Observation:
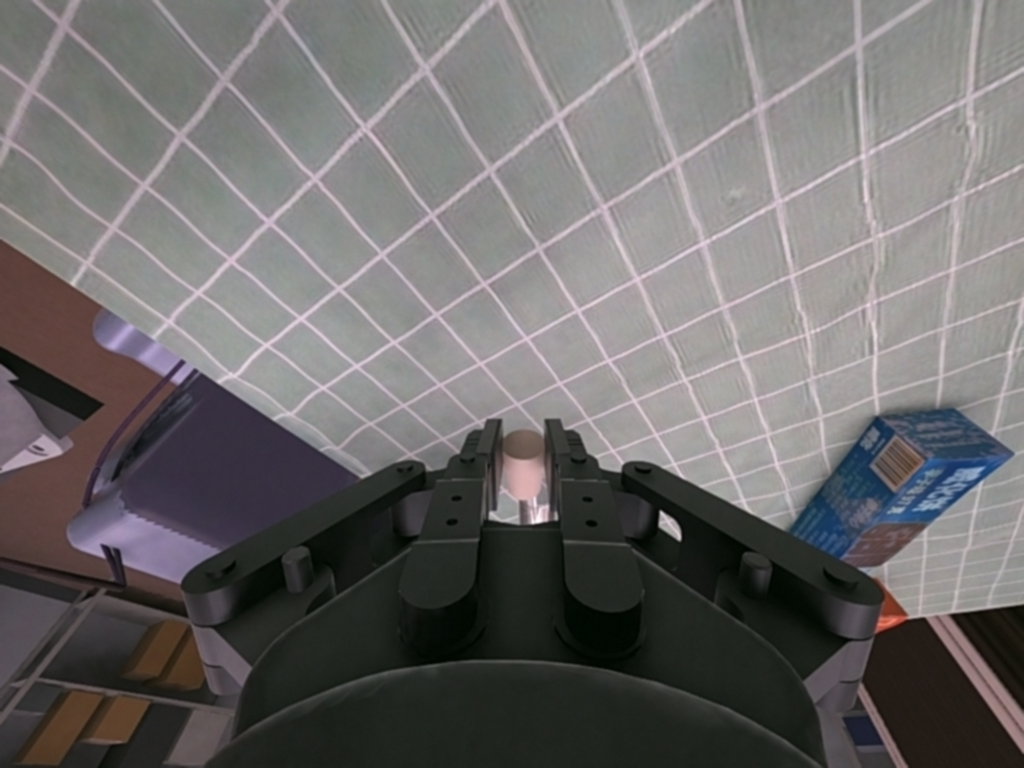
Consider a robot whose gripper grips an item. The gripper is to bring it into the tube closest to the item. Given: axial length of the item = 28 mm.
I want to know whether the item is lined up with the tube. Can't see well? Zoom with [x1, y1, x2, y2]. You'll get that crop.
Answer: [480, 420, 580, 520]
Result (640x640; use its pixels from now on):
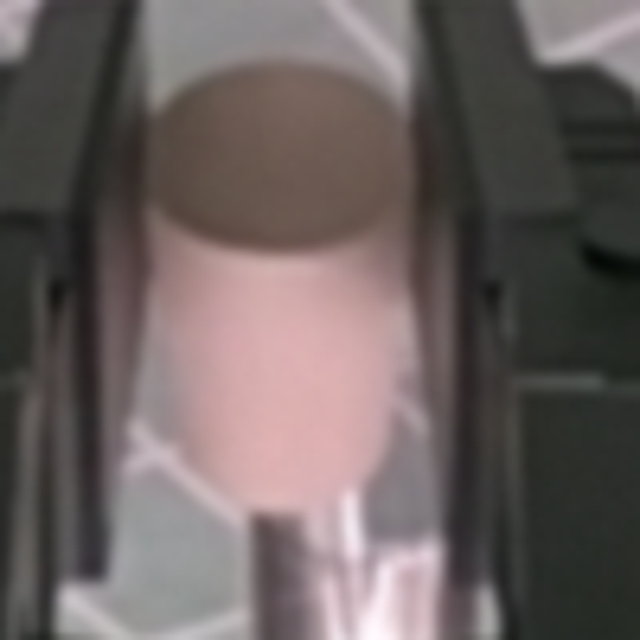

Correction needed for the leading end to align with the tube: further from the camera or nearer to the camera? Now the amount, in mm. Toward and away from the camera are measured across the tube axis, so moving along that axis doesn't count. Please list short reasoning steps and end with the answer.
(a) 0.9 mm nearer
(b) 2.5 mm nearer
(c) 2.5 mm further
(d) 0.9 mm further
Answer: Leading end at (282, 431), tube at (373, 436)
Gap along the axis ≈ 1.7 mm
Pushed straight in, it lands at (282, 444)
Its miss has a component of 10.6 px nearer to the camera
Scale that way ≈ 11.94 px/mm
Offset = 10.6 / 11.94 = 0.9 mm
Answer: d

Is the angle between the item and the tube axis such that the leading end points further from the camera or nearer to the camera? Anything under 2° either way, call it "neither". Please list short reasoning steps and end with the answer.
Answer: If it were straight, the item would be seen about 33° from end-on
It's seen about 40° from end-on
Its back end leans 40 - 33 = 7° further from the camera, so its leading end points nearer to the camera
Answer: nearer

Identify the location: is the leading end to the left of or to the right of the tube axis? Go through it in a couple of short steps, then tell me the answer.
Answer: Leading end at (282, 431), tube at (373, 436)
Gap along the axis ≈ 1.7 mm
Pushed straight in, it lands at (282, 444)
Its miss has a component of 90.1 px to the left
Scale that way ≈ 13.67 px/mm
Offset = 90.1 / 13.67 = 6.6 mm
Answer: left

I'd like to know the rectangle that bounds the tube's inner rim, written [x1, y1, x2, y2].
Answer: [256, 337, 490, 541]

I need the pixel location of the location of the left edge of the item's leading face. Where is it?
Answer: (176, 429)

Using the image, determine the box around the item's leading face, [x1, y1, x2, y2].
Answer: [176, 349, 389, 519]

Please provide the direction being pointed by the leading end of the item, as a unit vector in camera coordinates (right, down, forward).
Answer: [0.03, 0.83, 0.56]

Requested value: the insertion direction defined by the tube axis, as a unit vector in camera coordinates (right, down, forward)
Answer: [0.03, 0.75, 0.66]

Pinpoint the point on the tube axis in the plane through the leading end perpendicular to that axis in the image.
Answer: (373, 423)

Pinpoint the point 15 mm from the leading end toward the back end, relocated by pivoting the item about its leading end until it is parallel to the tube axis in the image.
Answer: (281, 308)
